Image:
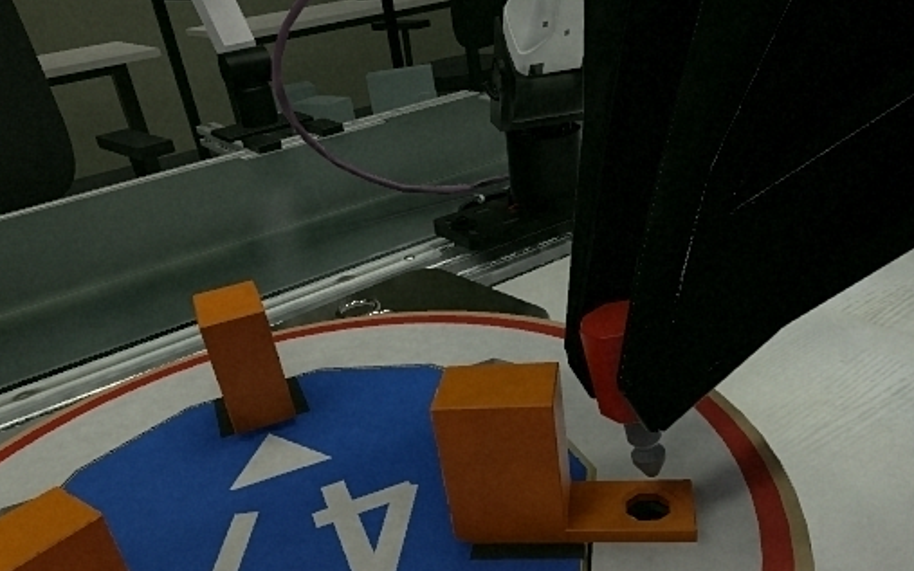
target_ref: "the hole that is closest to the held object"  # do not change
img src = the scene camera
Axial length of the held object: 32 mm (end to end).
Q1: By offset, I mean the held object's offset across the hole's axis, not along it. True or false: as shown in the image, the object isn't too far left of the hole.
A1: True

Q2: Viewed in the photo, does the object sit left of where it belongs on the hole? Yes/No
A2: No

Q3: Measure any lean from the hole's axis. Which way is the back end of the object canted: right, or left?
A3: It's canted left.

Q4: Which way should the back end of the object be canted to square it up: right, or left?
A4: It should be canted right.

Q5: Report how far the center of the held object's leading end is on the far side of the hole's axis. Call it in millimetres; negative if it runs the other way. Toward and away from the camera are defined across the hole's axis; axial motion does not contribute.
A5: +3

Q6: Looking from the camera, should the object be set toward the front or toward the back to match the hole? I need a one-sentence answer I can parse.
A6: It should be set toward the front.

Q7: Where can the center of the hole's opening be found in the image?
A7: (647, 503)

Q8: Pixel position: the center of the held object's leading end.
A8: (652, 474)

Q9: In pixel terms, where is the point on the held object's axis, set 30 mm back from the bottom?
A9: (619, 325)

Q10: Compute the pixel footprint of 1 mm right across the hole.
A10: 5.7

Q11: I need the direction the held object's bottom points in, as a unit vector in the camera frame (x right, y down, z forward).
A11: [0.26, 0.84, 0.47]

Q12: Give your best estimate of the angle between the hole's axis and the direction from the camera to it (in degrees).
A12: 51 degrees

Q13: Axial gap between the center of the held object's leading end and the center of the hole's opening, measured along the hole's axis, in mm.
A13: 4 mm

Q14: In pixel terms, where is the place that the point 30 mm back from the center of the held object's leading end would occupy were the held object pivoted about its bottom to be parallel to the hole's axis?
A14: (646, 321)

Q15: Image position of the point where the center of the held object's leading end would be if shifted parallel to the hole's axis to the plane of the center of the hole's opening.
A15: (653, 494)

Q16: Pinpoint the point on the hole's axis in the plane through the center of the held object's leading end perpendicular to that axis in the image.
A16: (646, 483)

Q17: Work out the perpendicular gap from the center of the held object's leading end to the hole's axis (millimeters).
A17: 3 mm
